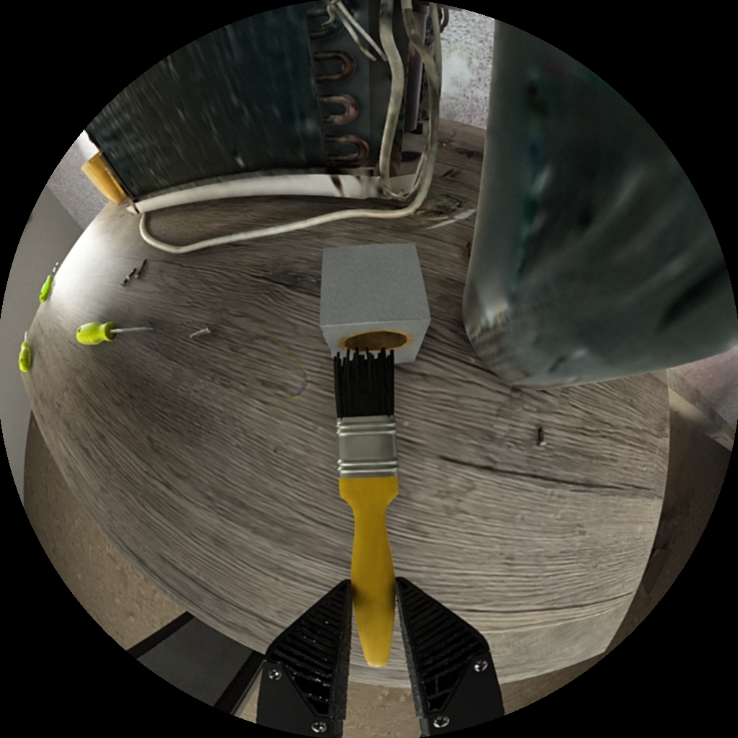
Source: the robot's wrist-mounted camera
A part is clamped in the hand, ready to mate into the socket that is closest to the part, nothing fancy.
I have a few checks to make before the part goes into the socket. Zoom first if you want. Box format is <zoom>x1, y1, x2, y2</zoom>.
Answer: <zoom>260, 280, 570, 590</zoom>
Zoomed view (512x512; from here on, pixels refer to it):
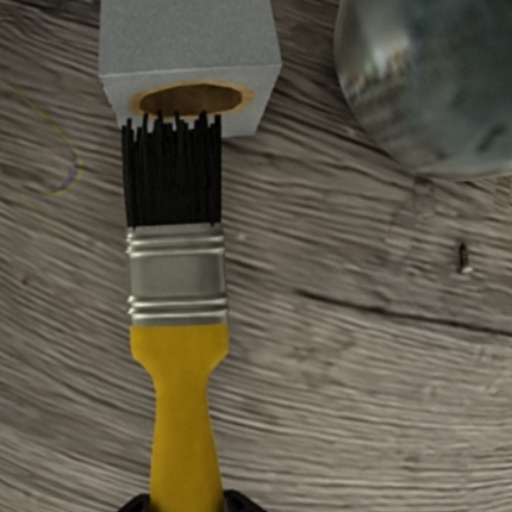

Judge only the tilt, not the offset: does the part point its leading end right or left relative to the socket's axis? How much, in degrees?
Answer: Right, 0.9 degrees

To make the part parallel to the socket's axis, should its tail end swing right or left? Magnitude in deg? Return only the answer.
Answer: Right, 0.9 degrees

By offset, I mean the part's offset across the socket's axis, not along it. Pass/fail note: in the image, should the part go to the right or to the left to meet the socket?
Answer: To the right

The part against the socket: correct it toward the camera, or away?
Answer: away
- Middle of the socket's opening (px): (190, 101)
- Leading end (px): (169, 118)
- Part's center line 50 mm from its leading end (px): (177, 297)
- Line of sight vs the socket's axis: 65.6 degrees
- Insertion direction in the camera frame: [-0.06, -0.95, 0.32]

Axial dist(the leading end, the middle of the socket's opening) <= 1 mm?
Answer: No
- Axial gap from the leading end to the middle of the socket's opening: 6.3 mm
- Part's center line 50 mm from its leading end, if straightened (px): (180, 297)
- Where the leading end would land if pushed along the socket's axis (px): (168, 98)
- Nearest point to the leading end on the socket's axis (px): (192, 120)
